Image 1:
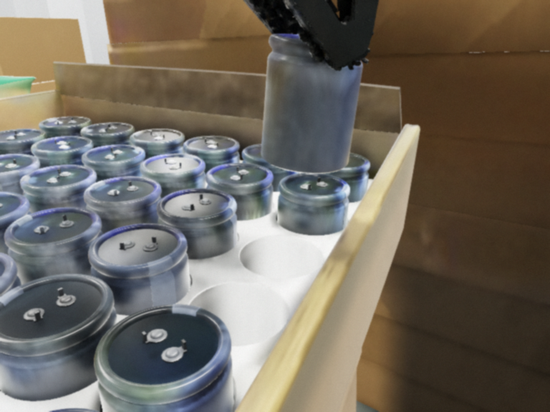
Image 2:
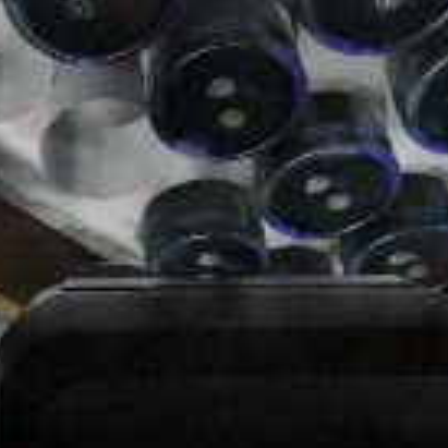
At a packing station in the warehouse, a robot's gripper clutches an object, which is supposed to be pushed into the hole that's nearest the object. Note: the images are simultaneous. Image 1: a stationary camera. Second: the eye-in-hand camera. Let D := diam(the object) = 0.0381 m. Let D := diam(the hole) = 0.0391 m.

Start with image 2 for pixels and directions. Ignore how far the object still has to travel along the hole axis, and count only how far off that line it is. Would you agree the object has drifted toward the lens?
No

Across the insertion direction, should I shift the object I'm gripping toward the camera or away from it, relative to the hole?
I should shift it toward the camera.

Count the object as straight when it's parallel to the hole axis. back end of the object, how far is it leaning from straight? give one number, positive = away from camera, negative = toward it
+4°

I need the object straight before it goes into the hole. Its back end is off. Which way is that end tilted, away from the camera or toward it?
Away from the camera.
